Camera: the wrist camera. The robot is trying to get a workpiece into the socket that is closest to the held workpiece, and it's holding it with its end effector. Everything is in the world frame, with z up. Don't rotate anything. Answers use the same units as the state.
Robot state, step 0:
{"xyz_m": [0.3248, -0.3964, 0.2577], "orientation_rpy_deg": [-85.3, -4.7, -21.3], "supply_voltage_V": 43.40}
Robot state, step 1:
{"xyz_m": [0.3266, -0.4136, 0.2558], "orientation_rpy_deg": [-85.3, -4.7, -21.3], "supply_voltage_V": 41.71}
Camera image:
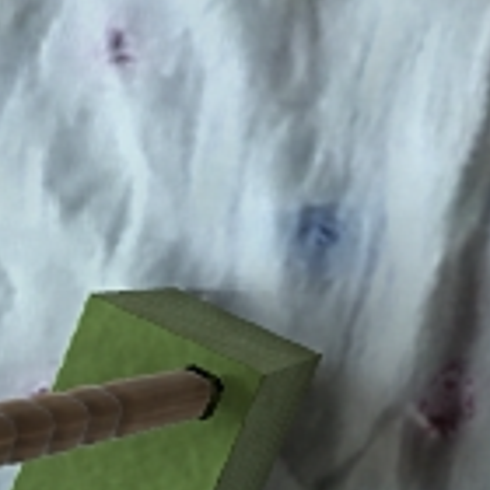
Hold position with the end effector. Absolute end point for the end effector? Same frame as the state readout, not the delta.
[0.3266, -0.4136, 0.2558]
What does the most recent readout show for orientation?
[-85.3, -4.7, -21.3]
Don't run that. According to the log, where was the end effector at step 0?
[0.3248, -0.3964, 0.2577]
